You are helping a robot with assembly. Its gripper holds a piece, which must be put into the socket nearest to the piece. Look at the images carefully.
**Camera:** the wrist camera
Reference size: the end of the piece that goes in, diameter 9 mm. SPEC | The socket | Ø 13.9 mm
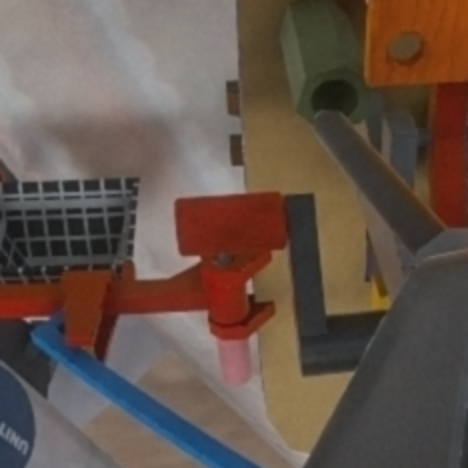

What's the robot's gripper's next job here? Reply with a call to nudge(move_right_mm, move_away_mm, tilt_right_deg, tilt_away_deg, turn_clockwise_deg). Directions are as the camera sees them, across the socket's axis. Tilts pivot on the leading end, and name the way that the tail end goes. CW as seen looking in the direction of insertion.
nudge(4.4, 5.5, -11, 9, 0)
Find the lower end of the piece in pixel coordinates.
(322, 117)
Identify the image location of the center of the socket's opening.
(334, 100)
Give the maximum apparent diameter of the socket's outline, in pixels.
49 px
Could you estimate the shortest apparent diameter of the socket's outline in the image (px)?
41 px
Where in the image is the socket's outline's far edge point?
(340, 120)
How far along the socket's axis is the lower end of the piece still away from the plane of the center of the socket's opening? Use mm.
15 mm
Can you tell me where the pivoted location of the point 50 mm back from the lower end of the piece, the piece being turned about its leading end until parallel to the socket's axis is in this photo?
(355, 239)
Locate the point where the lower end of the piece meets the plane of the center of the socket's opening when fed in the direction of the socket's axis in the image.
(315, 88)
